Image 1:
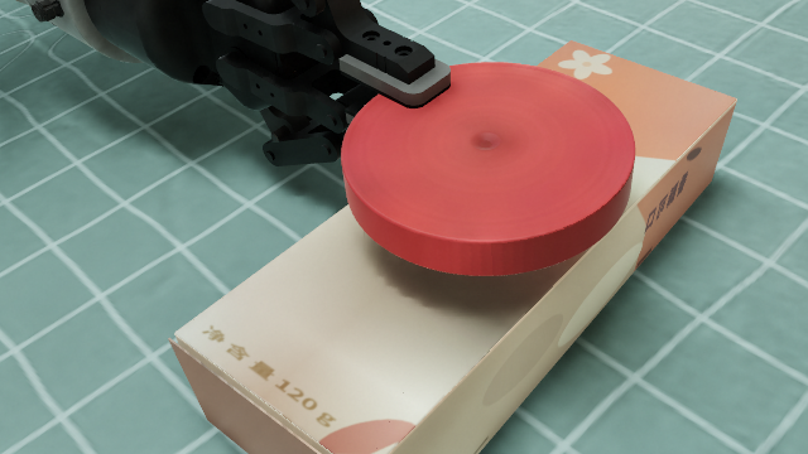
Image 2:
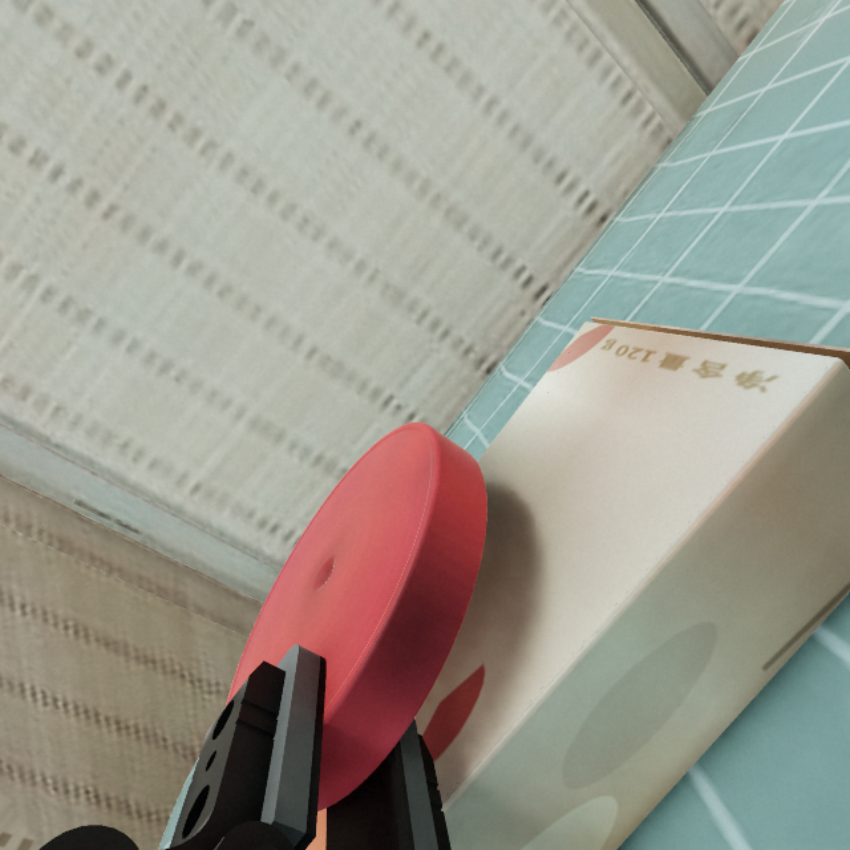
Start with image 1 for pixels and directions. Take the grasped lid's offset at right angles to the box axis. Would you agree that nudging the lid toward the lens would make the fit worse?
Yes

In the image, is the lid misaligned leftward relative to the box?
Yes

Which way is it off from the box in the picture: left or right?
Left
